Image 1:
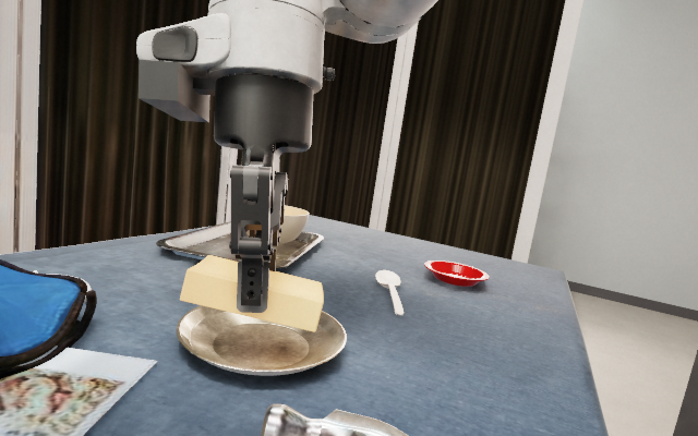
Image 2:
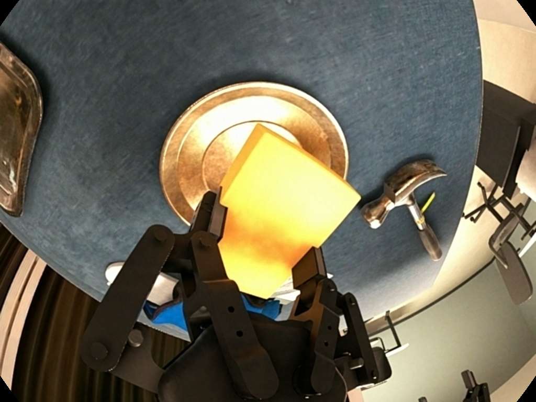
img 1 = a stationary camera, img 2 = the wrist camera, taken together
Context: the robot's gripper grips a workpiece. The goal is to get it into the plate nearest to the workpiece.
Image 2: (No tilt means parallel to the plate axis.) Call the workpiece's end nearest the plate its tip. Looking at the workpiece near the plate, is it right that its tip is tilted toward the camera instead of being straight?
No

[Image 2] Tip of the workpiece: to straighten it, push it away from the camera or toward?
Toward

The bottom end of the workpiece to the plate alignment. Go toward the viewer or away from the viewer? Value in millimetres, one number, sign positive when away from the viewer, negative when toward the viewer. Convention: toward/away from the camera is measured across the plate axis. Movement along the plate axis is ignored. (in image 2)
-12.1

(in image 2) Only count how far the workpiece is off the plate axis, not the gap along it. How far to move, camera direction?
12.1 mm toward the camera.

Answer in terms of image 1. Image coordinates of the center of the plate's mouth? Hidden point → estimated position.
(265, 327)

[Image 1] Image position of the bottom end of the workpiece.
(254, 304)

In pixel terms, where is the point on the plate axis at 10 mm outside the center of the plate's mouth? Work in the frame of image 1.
(266, 315)

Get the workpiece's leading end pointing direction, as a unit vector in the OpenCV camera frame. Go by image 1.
[-0.26, 0.96, 0.04]

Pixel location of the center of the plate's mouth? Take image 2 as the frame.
(257, 182)

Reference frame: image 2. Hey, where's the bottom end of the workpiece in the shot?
(262, 216)

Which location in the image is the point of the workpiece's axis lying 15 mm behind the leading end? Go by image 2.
(264, 230)

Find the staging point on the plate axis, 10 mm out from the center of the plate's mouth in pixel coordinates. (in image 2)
(259, 191)

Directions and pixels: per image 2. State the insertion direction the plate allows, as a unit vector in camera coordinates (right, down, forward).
[-0.14, -0.63, 0.76]

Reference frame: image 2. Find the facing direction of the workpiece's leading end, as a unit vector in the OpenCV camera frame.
[-0.13, -0.49, 0.86]

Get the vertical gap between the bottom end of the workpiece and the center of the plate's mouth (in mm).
21.9 mm

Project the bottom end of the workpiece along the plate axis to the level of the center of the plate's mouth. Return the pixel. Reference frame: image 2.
(258, 196)

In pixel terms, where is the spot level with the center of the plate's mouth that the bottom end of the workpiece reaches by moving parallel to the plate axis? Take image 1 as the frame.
(251, 329)
